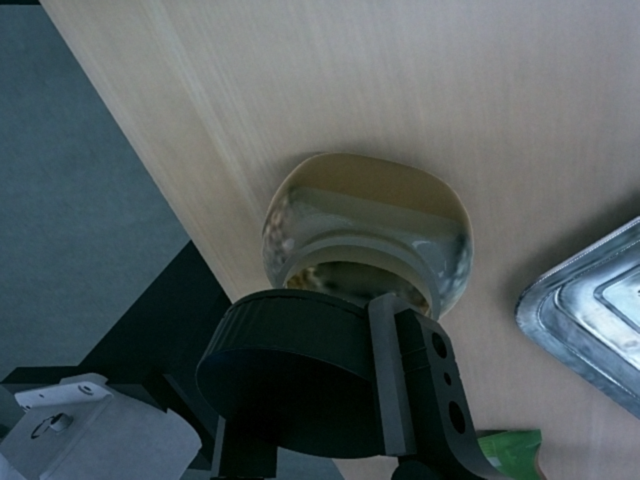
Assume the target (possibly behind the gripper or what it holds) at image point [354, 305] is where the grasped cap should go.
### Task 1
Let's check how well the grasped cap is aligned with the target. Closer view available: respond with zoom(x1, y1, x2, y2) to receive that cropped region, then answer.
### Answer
zoom(230, 100, 610, 480)
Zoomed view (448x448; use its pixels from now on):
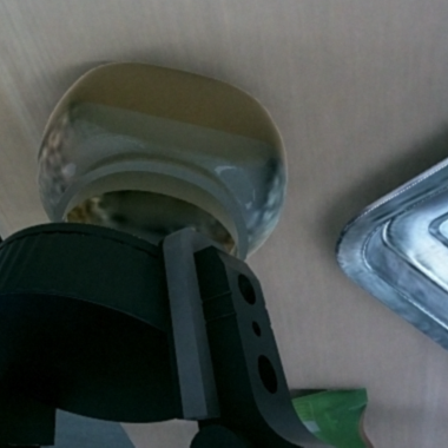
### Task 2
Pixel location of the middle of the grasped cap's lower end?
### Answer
(96, 300)
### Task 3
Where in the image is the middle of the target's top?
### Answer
(146, 241)
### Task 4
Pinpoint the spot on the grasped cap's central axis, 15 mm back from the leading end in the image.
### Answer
(82, 350)
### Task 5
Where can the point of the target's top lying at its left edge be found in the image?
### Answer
(53, 221)
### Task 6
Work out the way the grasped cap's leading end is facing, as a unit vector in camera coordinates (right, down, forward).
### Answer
[0.21, -0.62, 0.76]
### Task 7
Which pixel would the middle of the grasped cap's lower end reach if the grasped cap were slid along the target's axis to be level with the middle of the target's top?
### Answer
(110, 244)
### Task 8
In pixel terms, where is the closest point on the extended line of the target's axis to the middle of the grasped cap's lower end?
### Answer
(138, 298)
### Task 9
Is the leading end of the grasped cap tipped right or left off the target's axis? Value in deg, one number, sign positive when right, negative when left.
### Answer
1
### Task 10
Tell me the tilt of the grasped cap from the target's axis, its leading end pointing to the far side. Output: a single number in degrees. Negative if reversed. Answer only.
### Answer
-5
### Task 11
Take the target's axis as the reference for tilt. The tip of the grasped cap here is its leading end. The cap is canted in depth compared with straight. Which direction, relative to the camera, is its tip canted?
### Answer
Toward the camera
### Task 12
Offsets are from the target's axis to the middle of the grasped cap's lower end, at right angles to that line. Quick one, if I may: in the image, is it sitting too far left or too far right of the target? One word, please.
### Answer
left
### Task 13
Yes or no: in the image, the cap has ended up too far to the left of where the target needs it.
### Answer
Yes
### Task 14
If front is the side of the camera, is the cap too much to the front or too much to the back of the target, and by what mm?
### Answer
Too much to the back, 5 mm.
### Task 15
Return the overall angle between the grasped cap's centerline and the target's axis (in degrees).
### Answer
5°
